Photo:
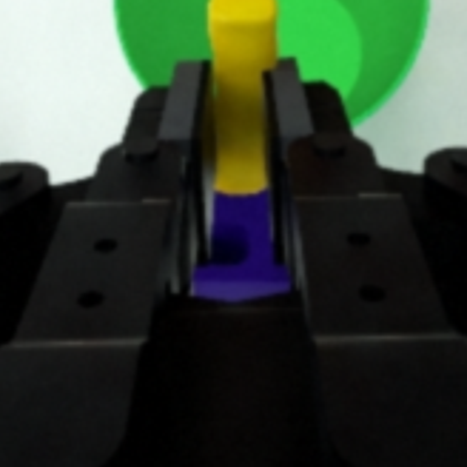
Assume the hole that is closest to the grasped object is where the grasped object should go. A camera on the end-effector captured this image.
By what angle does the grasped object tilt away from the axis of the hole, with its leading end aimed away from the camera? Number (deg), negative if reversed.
-1
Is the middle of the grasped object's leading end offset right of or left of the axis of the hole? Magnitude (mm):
4 mm right
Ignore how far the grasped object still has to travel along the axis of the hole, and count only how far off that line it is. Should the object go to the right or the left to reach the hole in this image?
The left
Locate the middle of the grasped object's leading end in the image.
(239, 178)
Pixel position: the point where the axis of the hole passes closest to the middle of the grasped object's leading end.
(220, 185)
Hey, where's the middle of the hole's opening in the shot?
(220, 243)
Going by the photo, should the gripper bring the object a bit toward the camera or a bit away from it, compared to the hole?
A bit toward the camera, 2 mm.
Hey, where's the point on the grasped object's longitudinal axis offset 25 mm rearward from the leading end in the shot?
(240, 101)
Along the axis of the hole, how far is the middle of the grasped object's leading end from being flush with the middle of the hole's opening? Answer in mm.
23 mm
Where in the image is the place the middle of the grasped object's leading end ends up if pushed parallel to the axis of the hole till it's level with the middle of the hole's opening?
(238, 237)
